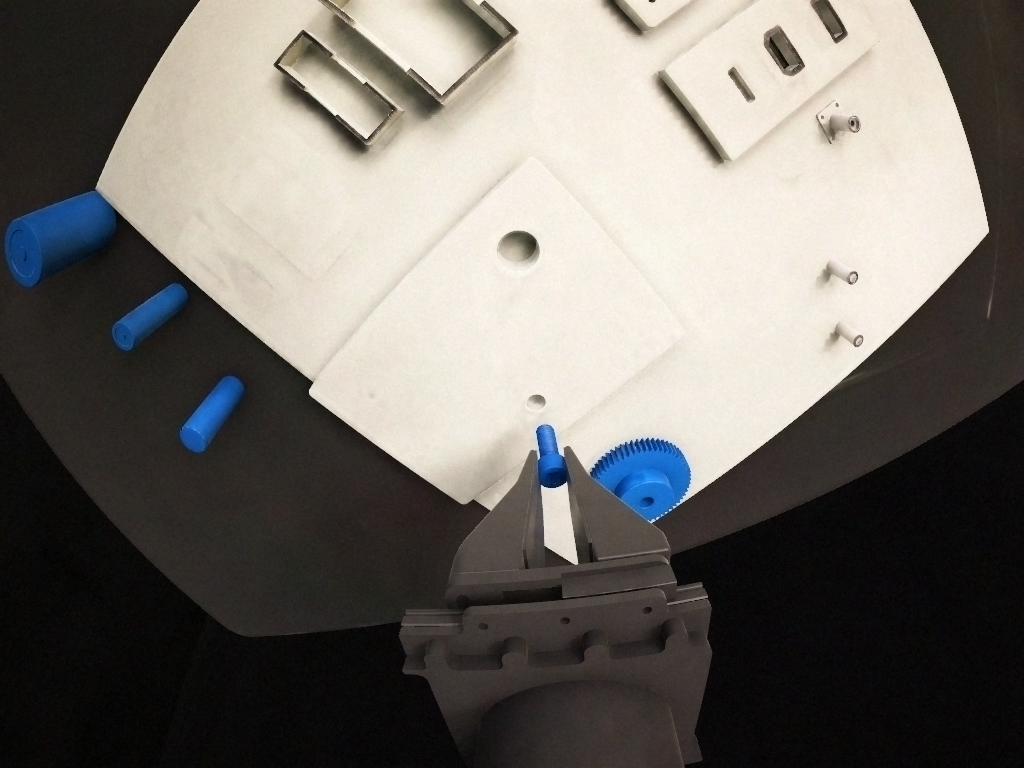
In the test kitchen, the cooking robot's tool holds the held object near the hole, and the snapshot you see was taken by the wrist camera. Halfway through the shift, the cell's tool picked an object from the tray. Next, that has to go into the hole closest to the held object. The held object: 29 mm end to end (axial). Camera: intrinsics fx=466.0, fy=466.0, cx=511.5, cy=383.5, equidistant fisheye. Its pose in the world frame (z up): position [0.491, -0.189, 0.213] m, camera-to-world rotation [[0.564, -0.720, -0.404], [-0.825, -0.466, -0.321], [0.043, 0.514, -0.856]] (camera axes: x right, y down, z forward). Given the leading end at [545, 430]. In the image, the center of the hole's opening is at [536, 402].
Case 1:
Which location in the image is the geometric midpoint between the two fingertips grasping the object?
[553, 460]
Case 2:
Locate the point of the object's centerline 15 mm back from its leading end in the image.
[549, 454]
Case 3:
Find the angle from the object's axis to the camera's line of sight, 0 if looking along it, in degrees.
43
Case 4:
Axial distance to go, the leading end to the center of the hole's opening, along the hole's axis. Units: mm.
18.6 mm
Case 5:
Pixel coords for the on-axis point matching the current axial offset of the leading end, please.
[539, 425]
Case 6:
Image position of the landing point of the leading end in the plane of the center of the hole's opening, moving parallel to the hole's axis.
[541, 407]
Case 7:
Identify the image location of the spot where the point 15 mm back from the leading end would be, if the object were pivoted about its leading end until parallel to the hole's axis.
[548, 452]
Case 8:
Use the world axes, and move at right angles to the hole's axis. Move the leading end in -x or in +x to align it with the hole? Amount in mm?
1.0 mm +x
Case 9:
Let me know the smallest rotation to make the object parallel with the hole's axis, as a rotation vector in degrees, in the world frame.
[-4, 3, 0]
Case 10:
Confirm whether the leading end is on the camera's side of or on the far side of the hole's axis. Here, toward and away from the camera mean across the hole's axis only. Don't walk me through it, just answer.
far side
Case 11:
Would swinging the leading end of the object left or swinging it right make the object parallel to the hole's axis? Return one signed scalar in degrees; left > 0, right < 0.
-1
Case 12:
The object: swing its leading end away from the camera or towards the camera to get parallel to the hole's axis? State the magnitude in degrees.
5° away
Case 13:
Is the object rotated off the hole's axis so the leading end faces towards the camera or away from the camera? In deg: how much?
5° towards
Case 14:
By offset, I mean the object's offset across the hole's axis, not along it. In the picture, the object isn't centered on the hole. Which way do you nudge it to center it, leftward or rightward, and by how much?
Leftward, 1.9 mm
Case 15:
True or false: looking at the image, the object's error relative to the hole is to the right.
True
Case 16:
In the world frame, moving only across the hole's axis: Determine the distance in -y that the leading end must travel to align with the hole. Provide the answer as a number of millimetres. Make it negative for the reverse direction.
-3.6
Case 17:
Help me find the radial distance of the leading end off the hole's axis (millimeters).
3.7
